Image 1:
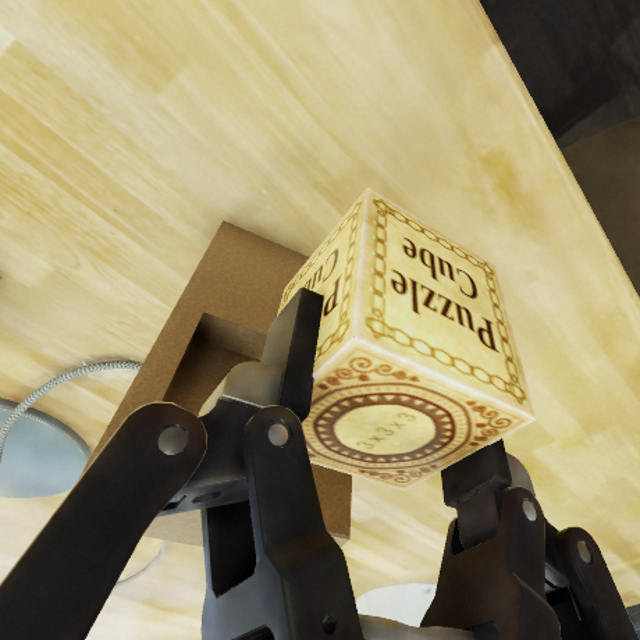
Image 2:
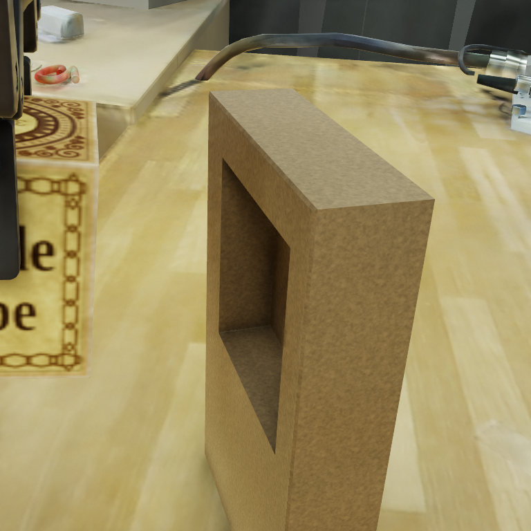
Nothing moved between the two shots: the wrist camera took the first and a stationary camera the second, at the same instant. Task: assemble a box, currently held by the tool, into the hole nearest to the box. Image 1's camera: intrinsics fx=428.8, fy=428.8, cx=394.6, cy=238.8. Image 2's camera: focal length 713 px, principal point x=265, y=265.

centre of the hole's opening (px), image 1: x=251, y=390
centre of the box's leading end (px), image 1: x=339, y=381
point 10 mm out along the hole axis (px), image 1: x=260, y=376
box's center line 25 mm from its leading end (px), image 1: x=379, y=347
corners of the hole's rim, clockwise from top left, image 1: x=203, y=312, x=324, y=354, x=308, y=485, x=141, y=444
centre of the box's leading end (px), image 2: x=93, y=231
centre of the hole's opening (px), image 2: x=247, y=298
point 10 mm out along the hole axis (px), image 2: x=213, y=303
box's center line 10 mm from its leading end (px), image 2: x=56, y=230
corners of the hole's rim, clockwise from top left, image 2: x=222, y=157, x=290, y=248, x=275, y=455, x=218, y=332
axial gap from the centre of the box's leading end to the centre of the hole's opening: 39.6 mm
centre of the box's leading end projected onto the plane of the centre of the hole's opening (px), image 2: x=228, y=219
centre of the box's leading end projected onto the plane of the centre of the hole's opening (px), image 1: x=294, y=437

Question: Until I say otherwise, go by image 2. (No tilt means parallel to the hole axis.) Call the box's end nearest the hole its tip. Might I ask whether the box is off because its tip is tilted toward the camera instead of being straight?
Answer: Yes

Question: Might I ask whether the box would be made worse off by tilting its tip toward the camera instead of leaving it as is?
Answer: Yes

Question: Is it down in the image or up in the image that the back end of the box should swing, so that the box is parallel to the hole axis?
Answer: down

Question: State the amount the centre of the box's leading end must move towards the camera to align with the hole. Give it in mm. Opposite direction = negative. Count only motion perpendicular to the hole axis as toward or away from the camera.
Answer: 11.9

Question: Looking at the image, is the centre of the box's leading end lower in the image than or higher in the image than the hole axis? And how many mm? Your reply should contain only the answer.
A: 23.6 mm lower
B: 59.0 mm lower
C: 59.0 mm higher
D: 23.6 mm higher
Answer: D

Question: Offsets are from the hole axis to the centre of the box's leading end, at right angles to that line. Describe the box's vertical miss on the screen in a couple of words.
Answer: Too far up
